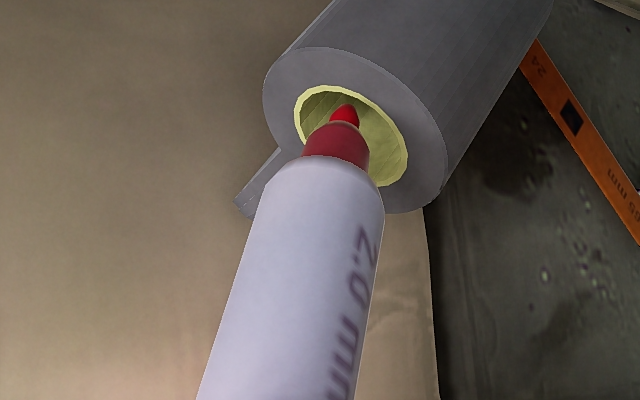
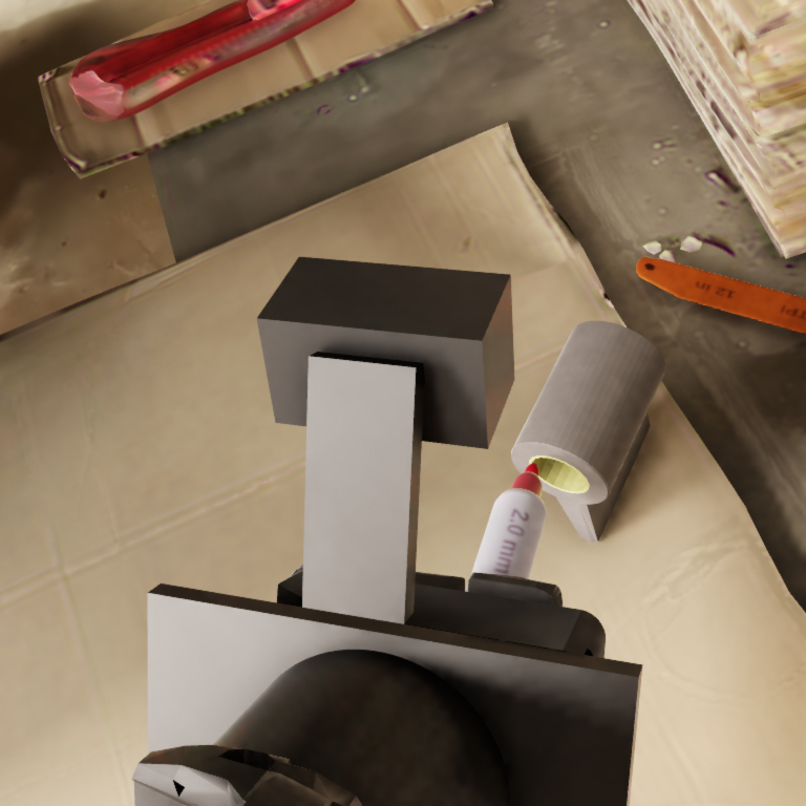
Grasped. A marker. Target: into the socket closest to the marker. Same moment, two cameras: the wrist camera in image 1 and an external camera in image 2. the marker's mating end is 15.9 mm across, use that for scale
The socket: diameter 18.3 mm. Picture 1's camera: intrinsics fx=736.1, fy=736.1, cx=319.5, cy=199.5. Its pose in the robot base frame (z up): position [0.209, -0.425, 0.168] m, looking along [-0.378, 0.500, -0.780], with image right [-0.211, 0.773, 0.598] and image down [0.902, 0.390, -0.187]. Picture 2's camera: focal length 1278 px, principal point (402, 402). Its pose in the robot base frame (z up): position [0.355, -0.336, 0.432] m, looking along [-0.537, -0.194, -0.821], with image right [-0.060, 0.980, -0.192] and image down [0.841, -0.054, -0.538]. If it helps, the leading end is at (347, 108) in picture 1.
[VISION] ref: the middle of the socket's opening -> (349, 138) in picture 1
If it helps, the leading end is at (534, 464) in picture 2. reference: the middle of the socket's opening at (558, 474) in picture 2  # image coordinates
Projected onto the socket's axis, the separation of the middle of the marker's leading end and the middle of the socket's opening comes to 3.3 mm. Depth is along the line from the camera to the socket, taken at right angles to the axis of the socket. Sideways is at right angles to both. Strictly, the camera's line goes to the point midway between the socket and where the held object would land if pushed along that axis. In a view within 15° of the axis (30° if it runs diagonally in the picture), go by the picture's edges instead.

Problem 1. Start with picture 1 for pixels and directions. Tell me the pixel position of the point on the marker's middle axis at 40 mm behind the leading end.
(289, 347)
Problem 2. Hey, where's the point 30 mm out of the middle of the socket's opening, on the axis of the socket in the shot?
(243, 276)
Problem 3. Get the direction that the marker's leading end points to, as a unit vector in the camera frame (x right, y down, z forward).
[0.19, -0.74, 0.65]
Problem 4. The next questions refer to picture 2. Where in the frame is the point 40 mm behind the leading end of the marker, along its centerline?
(504, 562)
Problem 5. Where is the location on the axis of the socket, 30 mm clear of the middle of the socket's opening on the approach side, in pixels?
(519, 555)
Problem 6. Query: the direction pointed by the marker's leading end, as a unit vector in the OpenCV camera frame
[0.28, -0.67, 0.69]
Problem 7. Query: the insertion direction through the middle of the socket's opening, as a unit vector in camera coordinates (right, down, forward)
[0.45, -0.79, 0.42]
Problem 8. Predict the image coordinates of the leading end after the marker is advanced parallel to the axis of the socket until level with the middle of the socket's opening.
(538, 455)
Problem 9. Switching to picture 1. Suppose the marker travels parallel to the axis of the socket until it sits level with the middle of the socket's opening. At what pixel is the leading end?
(358, 94)
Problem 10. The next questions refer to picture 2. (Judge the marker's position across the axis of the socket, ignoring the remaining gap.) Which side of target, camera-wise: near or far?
Near.
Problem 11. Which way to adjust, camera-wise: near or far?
Far.
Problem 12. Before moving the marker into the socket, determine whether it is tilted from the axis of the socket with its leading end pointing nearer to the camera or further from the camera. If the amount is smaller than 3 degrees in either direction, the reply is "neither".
further
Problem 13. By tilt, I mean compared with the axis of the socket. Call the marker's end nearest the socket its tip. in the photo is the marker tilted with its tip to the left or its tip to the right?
left
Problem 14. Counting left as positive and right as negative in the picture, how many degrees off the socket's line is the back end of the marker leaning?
-7°
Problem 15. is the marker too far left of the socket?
yes
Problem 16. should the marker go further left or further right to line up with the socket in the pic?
further right
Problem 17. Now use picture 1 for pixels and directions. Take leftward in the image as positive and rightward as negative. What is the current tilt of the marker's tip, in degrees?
17°
